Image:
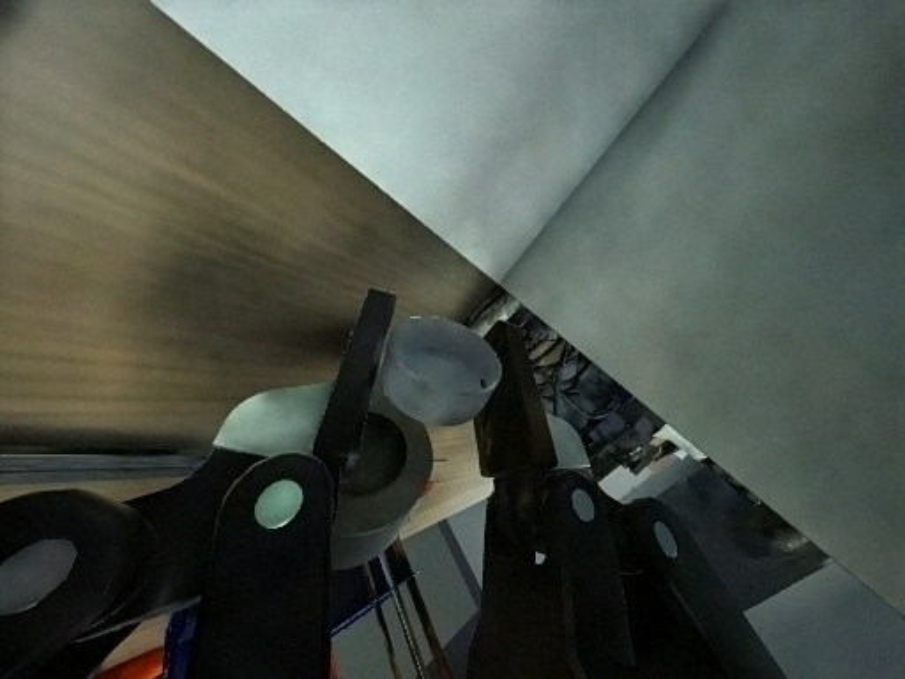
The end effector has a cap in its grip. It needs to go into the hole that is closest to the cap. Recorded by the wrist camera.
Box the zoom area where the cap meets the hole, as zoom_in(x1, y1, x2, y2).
zoom_in(320, 280, 600, 560)
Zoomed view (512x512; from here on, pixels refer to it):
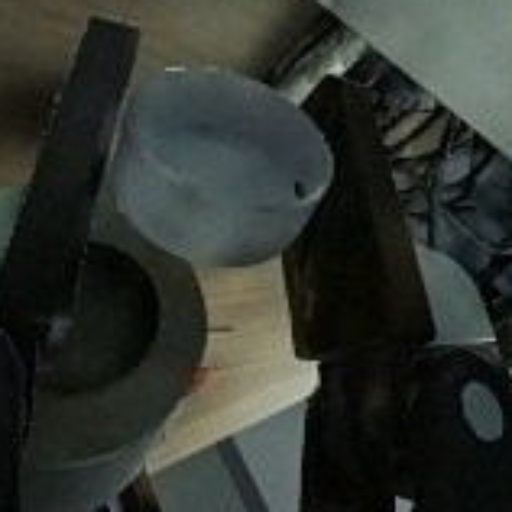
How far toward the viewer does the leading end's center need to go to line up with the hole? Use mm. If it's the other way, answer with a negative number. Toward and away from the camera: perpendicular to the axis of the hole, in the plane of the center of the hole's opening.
2
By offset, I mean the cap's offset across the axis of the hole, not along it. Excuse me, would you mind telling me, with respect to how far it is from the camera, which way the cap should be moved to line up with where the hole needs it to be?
Nearer the camera
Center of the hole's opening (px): [78, 307]
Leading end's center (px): [208, 188]
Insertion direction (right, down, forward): [-0.33, 0.77, 0.54]
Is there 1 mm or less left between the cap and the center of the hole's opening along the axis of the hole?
No
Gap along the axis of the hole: 34 mm
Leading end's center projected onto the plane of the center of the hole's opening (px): [152, 317]
